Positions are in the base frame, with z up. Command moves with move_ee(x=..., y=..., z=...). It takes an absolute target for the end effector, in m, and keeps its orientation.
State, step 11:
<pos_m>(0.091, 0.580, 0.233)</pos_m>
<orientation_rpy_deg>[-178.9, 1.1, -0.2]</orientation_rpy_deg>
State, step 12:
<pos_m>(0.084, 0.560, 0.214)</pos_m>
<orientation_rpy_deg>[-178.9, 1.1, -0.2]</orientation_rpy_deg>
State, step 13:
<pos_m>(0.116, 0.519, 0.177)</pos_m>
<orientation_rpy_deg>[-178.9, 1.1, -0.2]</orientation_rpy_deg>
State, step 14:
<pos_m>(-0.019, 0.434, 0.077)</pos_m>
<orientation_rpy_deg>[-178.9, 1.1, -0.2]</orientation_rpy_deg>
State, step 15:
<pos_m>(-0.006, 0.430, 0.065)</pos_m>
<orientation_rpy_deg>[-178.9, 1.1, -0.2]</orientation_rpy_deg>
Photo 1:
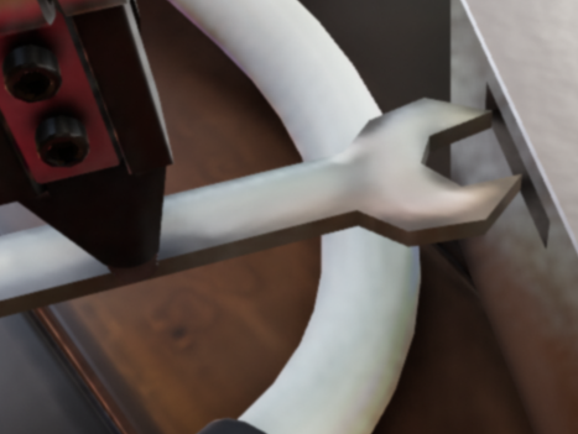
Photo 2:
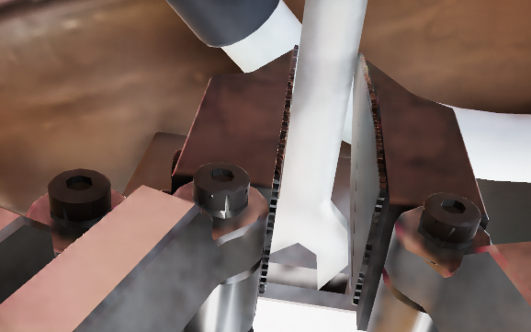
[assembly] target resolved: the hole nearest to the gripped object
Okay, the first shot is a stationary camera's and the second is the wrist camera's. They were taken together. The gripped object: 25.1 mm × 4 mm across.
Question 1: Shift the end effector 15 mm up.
move_ee(x=-0.006, y=0.430, z=0.080)

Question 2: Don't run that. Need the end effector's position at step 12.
(0.084, 0.560, 0.214)

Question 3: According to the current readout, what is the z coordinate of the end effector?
0.065 m
